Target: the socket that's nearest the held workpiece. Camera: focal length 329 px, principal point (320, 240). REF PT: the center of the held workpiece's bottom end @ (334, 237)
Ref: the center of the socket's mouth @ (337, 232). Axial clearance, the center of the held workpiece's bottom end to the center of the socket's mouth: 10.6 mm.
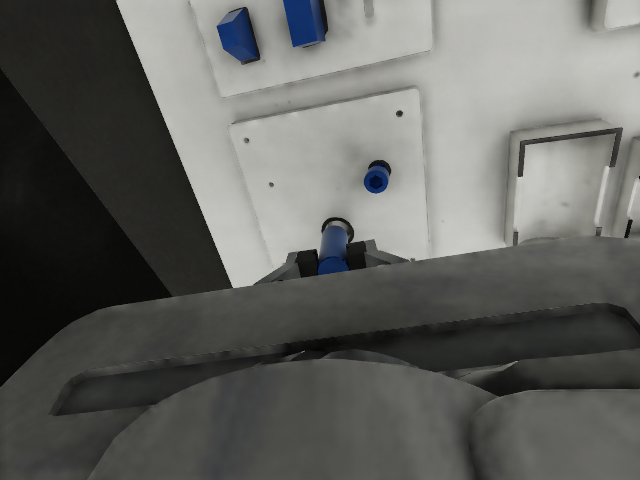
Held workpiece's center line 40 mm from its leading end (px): (333, 262)
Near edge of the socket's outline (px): (342, 221)
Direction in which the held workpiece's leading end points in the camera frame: [0.06, -0.33, 0.94]
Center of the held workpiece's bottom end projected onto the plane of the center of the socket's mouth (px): (338, 229)
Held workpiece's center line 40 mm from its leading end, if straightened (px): (318, 275)
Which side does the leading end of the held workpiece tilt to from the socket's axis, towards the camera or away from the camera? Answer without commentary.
Away
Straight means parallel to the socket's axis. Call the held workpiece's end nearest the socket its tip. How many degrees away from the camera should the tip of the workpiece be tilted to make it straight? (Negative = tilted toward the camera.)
-15°
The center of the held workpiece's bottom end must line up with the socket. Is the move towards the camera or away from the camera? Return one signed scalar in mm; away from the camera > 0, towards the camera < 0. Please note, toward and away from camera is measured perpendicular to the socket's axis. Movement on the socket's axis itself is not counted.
2.2
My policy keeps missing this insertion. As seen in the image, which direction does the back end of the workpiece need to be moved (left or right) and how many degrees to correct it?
Left, 7 degrees
